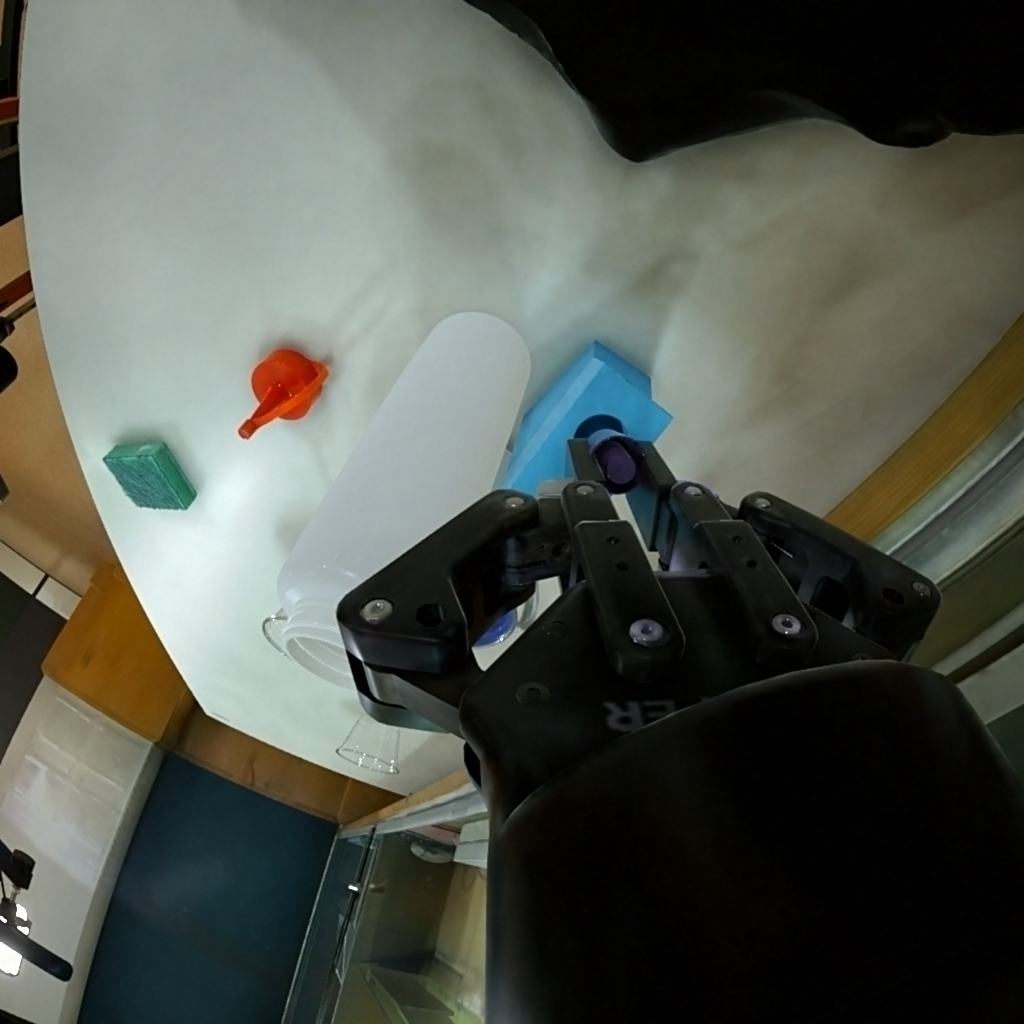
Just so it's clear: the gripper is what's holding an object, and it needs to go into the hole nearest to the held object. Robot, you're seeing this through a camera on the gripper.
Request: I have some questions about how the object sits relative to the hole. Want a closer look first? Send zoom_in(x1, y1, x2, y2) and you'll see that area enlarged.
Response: zoom_in(540, 380, 660, 500)
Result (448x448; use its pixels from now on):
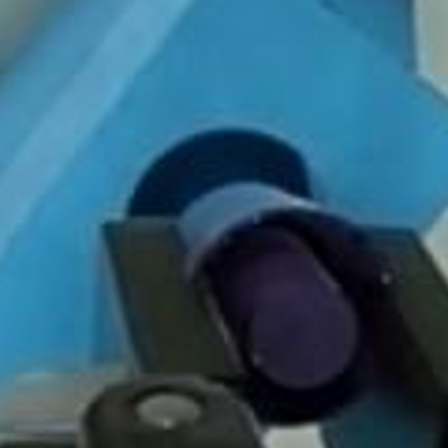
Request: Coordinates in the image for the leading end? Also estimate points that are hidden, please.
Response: [244, 263]
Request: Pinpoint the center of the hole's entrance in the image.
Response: [230, 234]
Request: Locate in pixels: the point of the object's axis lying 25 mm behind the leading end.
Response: [297, 325]
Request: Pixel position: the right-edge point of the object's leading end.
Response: [325, 265]
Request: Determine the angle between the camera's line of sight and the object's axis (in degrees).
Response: 15°
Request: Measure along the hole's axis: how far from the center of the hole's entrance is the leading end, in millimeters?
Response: Unclear when looking along the axis: probably 9 to 30 mm. A look from the side would help.
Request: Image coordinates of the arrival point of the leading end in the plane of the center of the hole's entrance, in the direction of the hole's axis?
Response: [229, 236]
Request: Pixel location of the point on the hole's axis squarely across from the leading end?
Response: [246, 262]
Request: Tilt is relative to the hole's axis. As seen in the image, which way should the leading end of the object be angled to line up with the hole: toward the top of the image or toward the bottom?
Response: top
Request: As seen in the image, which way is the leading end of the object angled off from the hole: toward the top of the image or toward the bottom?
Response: bottom
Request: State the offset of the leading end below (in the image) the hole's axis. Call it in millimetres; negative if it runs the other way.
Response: 0.1
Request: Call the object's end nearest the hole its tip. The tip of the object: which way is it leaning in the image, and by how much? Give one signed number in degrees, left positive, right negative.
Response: 3°
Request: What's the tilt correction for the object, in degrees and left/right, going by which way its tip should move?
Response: 3° right
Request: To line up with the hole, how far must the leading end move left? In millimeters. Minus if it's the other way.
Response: -0.1
